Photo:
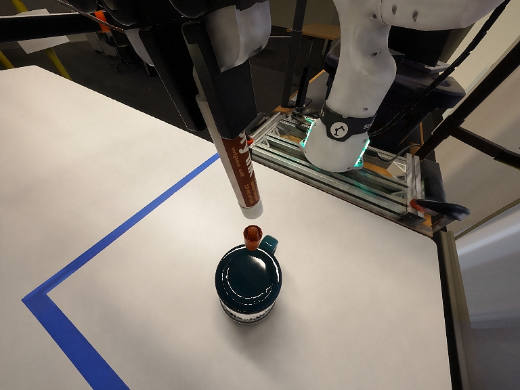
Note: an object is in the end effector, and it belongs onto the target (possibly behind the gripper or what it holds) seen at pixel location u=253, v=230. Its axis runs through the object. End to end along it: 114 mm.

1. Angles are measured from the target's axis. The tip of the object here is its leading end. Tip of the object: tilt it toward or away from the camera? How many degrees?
Toward, 2°

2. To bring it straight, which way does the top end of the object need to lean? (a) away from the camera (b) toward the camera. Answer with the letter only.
a

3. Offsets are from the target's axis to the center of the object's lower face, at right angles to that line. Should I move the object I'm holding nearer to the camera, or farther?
I should move it nearer.

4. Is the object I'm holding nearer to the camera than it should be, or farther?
It's farther than it should be.

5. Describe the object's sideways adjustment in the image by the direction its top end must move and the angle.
Right, 13°

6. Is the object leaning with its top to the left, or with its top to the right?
Top to the left

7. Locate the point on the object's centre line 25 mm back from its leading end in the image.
(246, 191)

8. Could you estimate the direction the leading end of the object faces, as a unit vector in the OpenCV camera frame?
[0.15, 0.62, 0.77]

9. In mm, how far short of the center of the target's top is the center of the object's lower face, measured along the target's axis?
22.0 mm

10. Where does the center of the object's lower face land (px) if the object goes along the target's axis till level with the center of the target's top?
(251, 223)
